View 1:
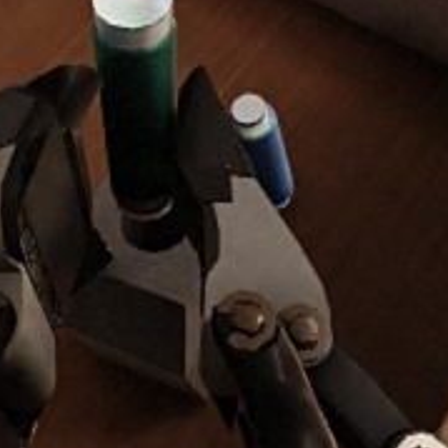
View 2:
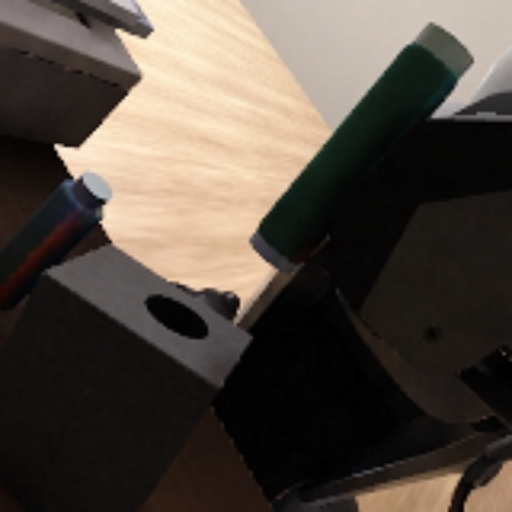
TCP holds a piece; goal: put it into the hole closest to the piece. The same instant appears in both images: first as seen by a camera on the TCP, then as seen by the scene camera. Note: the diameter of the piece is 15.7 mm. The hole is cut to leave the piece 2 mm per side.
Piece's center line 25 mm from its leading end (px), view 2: (332, 182)
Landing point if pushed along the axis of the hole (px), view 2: (218, 337)
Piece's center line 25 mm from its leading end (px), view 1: (140, 137)
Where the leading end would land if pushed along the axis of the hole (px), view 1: (147, 261)
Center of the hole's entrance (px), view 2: (177, 316)
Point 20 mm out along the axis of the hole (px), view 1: (152, 176)
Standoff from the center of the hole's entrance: 27 mm
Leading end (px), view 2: (269, 257)
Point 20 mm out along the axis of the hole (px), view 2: (214, 256)
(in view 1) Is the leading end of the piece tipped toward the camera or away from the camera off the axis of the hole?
Away
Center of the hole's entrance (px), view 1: (154, 223)
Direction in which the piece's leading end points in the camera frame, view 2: [-0.63, 0.73, 0.26]
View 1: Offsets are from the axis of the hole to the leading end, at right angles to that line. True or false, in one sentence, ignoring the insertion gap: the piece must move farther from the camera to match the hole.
True, it must move farther from the camera.
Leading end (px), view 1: (144, 197)
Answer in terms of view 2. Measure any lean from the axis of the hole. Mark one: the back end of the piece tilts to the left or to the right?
right
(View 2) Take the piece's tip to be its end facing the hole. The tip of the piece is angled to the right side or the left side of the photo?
It is angled to the left side.
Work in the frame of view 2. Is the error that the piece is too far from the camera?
Yes
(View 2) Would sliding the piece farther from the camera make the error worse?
Yes
